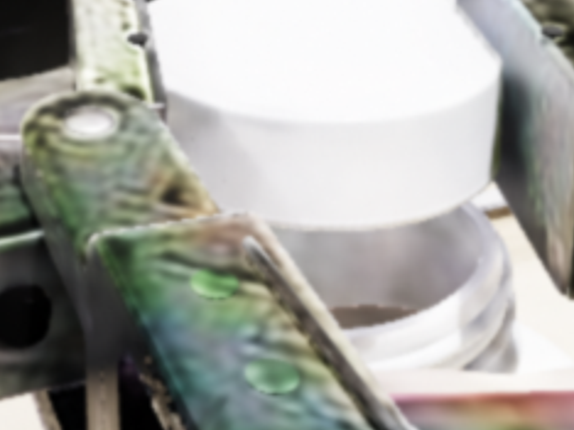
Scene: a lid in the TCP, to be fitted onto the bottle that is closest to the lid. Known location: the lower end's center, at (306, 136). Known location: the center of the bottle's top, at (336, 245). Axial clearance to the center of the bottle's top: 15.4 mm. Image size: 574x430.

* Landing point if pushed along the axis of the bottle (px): (327, 262)
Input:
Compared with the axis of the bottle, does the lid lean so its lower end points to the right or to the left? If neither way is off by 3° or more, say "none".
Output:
Left
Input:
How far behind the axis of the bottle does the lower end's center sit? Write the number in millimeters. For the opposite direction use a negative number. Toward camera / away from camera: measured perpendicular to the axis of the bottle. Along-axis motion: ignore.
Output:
-3.2
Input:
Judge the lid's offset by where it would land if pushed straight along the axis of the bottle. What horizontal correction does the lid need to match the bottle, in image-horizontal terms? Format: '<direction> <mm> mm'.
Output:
right 1.3 mm
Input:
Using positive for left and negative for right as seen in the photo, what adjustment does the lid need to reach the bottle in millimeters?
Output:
-1.3 mm
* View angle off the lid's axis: 64°
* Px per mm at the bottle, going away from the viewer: 4.8
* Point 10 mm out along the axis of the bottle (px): (323, 166)
